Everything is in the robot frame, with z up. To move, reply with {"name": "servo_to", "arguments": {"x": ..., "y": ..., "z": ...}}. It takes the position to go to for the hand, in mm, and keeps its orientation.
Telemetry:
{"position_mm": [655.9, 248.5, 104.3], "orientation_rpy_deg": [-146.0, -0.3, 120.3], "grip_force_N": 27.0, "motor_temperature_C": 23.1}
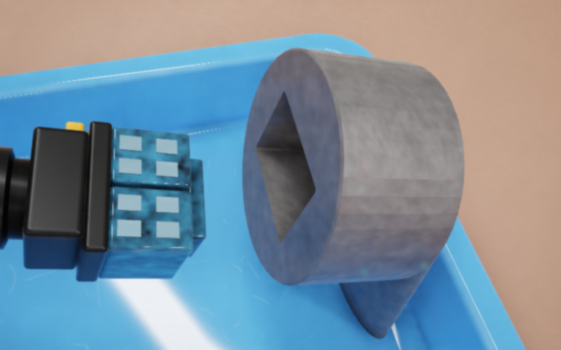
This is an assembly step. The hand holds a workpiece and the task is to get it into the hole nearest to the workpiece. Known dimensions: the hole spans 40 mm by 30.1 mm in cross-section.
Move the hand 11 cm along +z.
{"name": "servo_to", "arguments": {"x": 655.9, "y": 248.5, "z": 214.3}}
